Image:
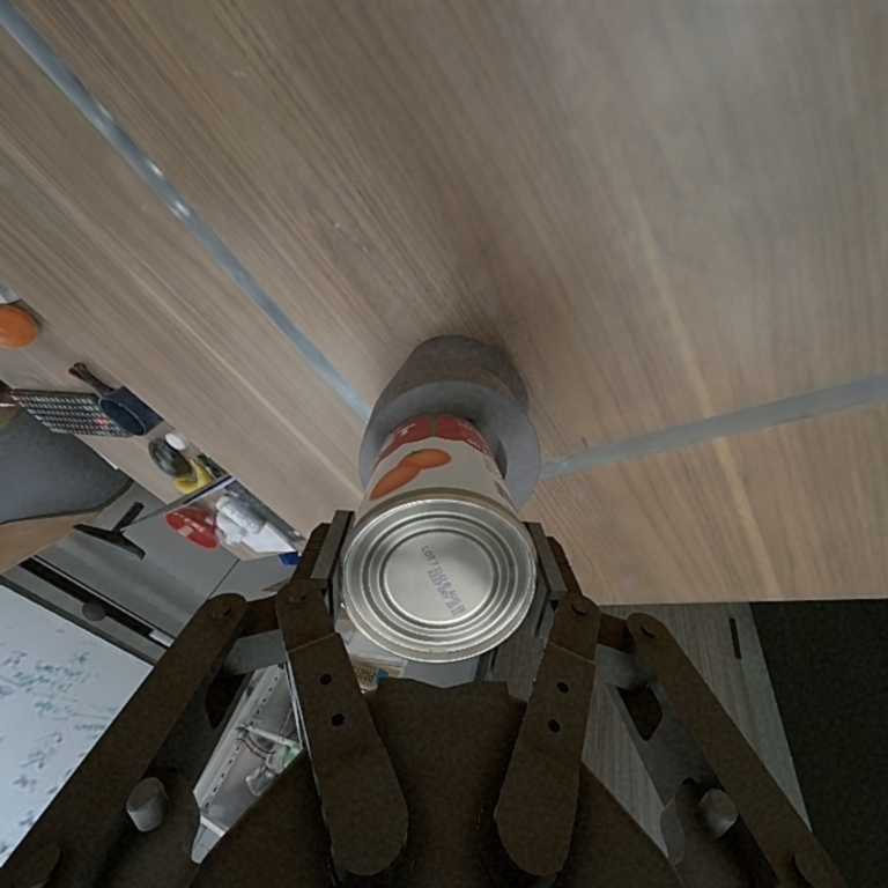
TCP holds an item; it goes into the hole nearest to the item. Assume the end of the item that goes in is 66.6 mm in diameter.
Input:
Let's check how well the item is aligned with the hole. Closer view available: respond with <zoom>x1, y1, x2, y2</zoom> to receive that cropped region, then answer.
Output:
<zoom>250, 370, 650, 770</zoom>
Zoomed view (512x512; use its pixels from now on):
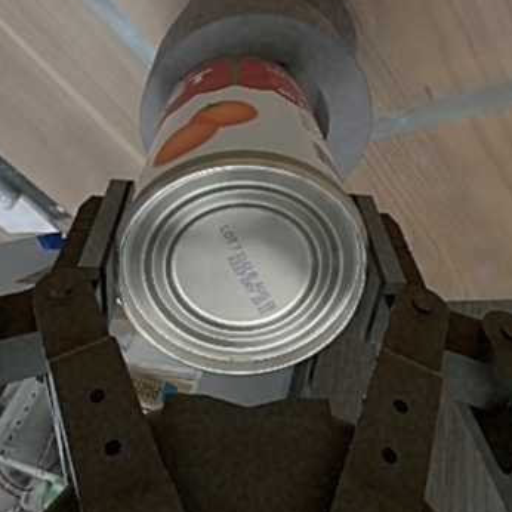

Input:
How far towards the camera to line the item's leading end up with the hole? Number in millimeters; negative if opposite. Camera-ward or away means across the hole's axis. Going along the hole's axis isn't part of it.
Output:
-5.2

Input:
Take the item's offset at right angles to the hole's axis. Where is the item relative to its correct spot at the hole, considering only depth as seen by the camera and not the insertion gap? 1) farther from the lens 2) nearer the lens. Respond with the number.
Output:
2

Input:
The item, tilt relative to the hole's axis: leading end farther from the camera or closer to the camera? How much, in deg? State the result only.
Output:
Farther, 7°

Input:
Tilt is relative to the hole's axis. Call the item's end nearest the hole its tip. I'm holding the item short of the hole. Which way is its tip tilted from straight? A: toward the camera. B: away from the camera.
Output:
B

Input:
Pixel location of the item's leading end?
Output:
[237, 124]

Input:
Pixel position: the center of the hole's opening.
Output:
[257, 127]

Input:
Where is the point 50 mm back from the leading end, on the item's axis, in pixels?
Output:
[239, 179]

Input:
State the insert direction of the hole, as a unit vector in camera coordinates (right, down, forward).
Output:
[-0.05, -0.43, 0.90]

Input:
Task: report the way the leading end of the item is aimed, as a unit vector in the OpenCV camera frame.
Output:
[-0.03, -0.33, 0.94]

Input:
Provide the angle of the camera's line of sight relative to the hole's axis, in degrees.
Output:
30°

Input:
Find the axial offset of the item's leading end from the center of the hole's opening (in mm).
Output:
5.0 mm

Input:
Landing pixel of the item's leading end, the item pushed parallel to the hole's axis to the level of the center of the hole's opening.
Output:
[237, 119]

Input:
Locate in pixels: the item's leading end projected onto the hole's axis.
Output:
[258, 132]
